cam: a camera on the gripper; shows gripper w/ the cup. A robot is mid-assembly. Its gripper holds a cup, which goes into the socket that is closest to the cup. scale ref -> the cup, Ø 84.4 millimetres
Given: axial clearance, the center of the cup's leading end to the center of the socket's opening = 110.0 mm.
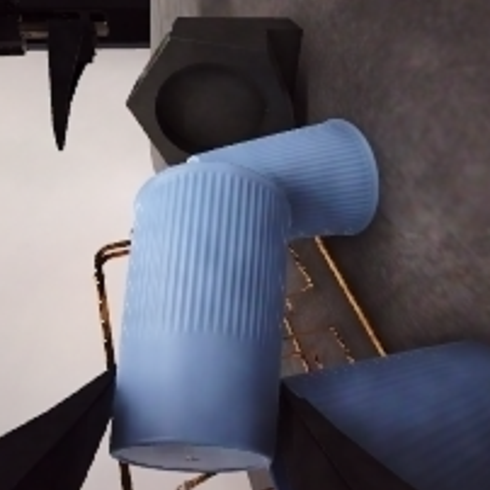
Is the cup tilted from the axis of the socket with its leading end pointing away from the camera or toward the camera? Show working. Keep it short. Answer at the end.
Leading end at [213, 217]
50 mm back along its center line: [205, 304]
If it were straight, that would be at [204, 301]
The difference has a component of 2.4 px away from the camera
At about 1.16 px/mm, that's 2.4 / 1.16 = 2.1 mm
Its back end leans asin(2.1 / 50) = 2° that way, so its leading end points toward the camera
Answer: toward
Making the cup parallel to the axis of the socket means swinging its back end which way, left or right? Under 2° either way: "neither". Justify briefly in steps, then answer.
Leading end at [213, 217]
50 mm back along its center line: [205, 304]
If it were straight, that would be at [204, 301]
The difference has a component of 1.9 px right
At about 2.24 px/mm, that's 1.9 / 2.24 = 0.8 mm
Its back end leans asin(0.8 / 50) = 1° that way, so its leading end points left
Answer: neither
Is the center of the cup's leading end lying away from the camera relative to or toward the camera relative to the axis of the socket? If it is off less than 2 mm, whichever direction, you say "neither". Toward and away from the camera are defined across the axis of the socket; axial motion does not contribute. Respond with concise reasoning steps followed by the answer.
Leading end at [213, 217], socket at [211, 115]
Gap along the axis ≈ 110.0 mm
Pushed straight in, it lands at [224, 108]
Its miss has a component of 8.8 px toward the camera
Scale that way ≈ 1.13 px/mm
Offset = 8.8 / 1.13 = 7.8 mm
Answer: toward
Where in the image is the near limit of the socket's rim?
[217, 63]
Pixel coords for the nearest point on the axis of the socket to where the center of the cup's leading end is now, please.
[195, 225]
